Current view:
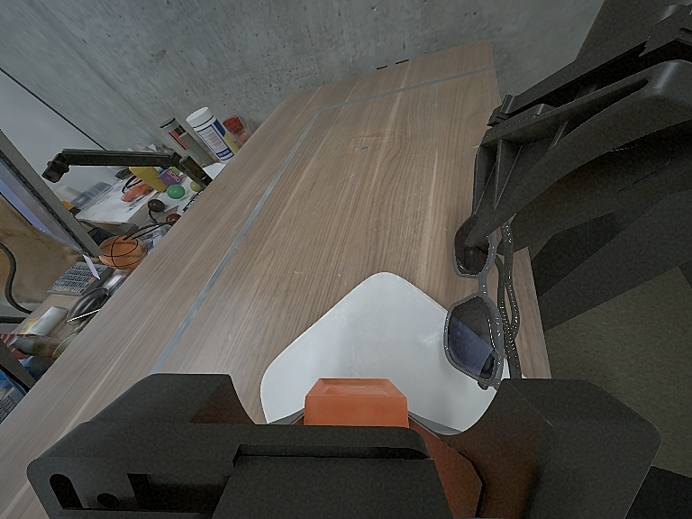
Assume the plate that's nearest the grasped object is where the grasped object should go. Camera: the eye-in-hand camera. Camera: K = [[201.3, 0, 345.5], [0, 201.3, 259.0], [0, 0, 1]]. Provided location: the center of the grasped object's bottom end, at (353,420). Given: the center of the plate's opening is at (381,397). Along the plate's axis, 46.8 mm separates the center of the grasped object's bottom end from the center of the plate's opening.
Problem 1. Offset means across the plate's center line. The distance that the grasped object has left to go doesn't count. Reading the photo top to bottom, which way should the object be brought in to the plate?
Toward the top
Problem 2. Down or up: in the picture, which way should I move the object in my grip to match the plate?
up
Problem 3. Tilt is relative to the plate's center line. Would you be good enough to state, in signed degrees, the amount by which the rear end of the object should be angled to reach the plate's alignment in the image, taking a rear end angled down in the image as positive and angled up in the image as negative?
-12°
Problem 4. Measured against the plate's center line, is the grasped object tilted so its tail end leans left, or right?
right
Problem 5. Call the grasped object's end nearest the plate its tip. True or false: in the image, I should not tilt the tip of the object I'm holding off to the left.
True
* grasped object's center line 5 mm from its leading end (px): (354,423)
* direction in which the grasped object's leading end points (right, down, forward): [0.02, 0.37, 0.93]
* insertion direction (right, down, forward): [0.29, 0.53, 0.80]
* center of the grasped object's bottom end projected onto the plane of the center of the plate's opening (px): (367,415)
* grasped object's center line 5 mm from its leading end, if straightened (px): (352,421)
